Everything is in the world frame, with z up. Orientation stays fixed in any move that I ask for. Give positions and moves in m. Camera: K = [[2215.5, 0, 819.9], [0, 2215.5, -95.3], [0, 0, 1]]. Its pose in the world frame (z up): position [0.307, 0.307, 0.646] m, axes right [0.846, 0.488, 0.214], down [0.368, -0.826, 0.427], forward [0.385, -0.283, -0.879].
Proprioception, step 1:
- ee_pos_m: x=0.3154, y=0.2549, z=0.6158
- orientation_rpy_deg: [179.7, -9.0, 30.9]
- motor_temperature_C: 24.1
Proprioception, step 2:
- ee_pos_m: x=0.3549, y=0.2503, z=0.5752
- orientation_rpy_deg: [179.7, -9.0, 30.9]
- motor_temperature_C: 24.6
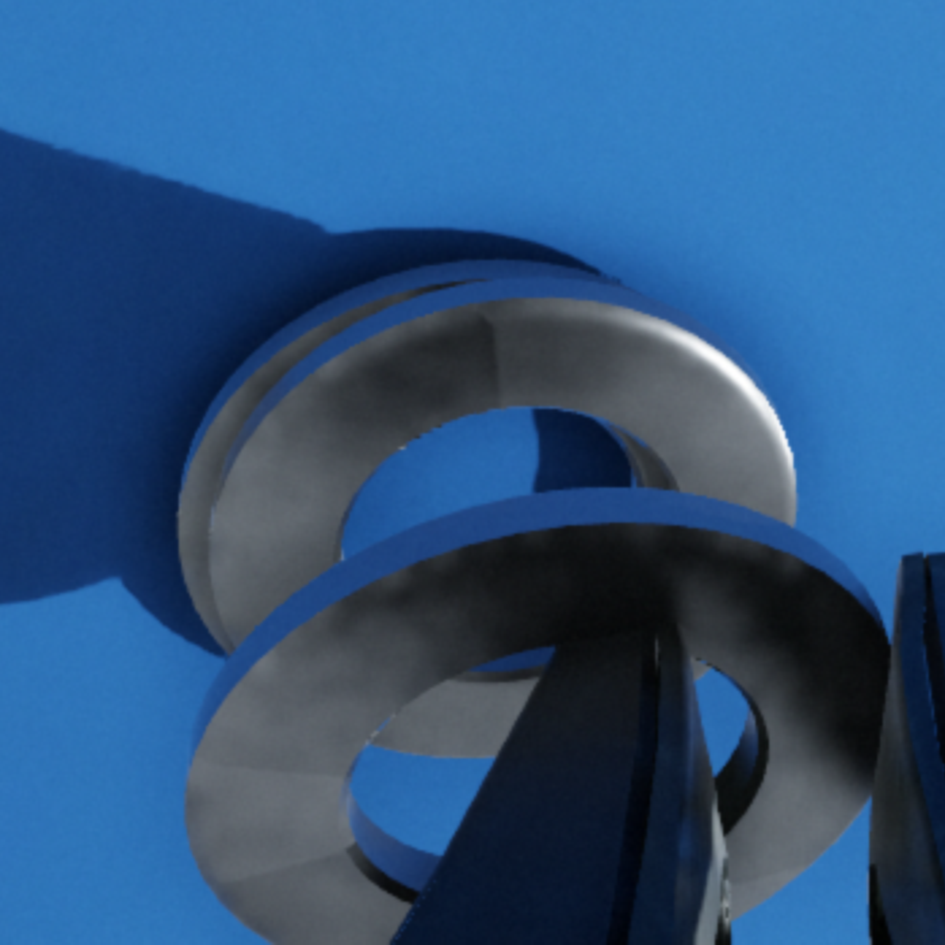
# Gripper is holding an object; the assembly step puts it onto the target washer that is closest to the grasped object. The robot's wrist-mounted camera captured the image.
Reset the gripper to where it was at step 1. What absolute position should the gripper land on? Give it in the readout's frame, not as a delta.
x=0.3154, y=0.2549, z=0.6158

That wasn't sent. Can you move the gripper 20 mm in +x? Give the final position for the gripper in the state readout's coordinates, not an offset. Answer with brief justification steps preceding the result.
Now at x=0.3549, y=0.2503, z=0.5752
Move by x=0.0200, y=0.0000, z=0.0000
x: 0.3549 + 0.0200 = 0.3749
y: 0.2503 + 0.0000 = 0.2503
z: 0.5752 + 0.0000 = 0.5752
So: x=0.3749, y=0.2503, z=0.5752
